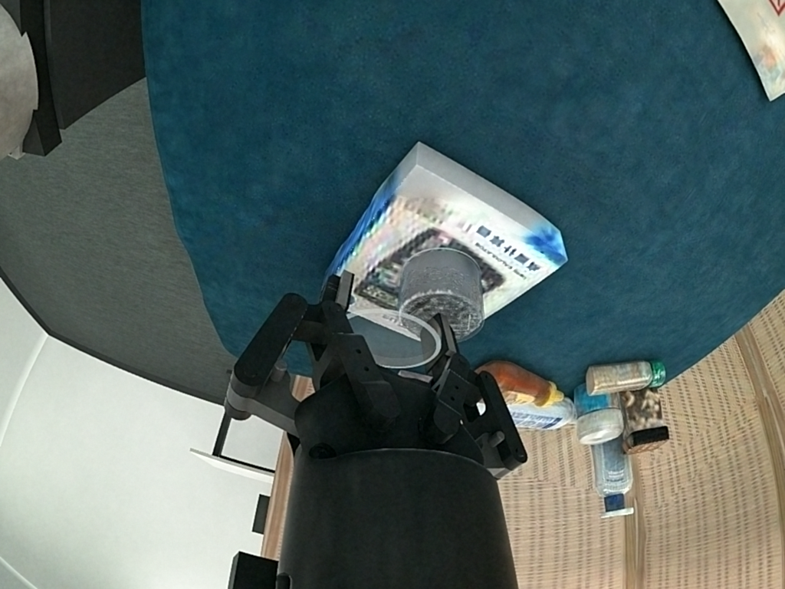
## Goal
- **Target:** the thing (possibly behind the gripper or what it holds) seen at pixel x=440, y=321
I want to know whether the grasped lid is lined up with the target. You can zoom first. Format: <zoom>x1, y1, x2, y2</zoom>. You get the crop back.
<zoom>190, 150, 490, 450</zoom>
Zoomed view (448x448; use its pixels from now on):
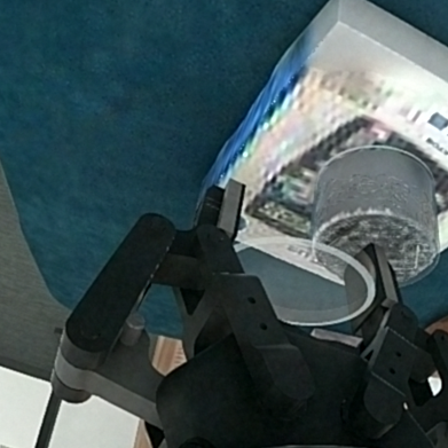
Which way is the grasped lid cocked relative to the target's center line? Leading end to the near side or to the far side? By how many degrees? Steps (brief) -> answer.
If it were straight, the grasped lid would be seen about 57° from end-on
It's seen about 57° from end-on
Its tail end leans 57 - 57 = 0°
=> 0°
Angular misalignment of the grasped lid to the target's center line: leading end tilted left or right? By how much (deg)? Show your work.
Leading end at (296, 272)
10 mm back along its center line: (292, 294)
If it were straight, that would be at (293, 294)
The difference has a component of 0.8 px left
At about 2.73 px/mm, that's 0.8 / 2.73 = 0.3 mm
Its tail end leans asin(0.3 / 10) = 2° that way, so its leading end points right
=> 2° right
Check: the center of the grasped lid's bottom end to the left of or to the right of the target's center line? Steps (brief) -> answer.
Leading end at (296, 272), target at (373, 256)
Gap along the axis ≈ 23.5 mm
Pushed straight on, it lands at (303, 223)
Its miss has a component of 72.7 px left
Scale that way ≈ 2.39 px/mm
Offset = 72.7 / 2.39 = 30.4 mm
=> left
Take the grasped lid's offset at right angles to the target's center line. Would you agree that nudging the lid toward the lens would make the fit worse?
Yes
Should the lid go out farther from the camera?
Yes
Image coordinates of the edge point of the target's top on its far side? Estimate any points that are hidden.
(367, 290)
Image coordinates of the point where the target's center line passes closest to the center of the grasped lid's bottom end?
(372, 303)
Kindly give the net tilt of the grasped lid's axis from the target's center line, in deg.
2
